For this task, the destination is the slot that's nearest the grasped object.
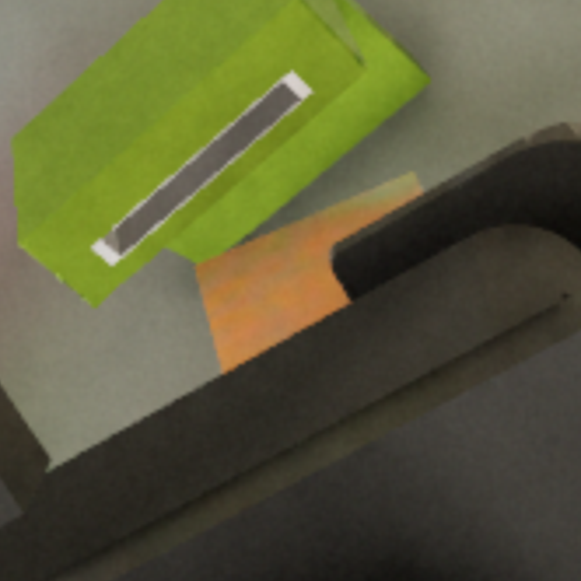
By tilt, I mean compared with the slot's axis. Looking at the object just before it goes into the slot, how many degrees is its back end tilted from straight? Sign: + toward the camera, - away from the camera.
-10°

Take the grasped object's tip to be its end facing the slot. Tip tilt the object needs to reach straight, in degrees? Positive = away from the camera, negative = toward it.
+10°

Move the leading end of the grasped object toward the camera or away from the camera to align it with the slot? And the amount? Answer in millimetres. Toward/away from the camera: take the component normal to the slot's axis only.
Toward, 11.0 mm

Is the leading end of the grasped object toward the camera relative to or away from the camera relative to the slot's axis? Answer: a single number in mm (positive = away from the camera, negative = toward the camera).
11.0

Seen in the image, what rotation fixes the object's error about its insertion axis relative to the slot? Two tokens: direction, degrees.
anticlockwise 17

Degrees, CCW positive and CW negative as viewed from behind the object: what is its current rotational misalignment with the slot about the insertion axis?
-17°

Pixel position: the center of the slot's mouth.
(199, 170)

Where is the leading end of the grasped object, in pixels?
(306, 225)

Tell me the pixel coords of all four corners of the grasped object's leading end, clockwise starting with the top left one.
(194, 265), (412, 168), (419, 184), (202, 280)

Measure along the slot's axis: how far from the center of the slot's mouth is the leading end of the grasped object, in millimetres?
3.3 mm

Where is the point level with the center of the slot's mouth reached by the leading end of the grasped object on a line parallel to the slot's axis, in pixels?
(302, 213)

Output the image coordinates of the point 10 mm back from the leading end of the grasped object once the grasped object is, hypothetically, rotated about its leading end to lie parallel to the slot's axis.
(319, 262)

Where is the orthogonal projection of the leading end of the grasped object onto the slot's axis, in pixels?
(203, 182)
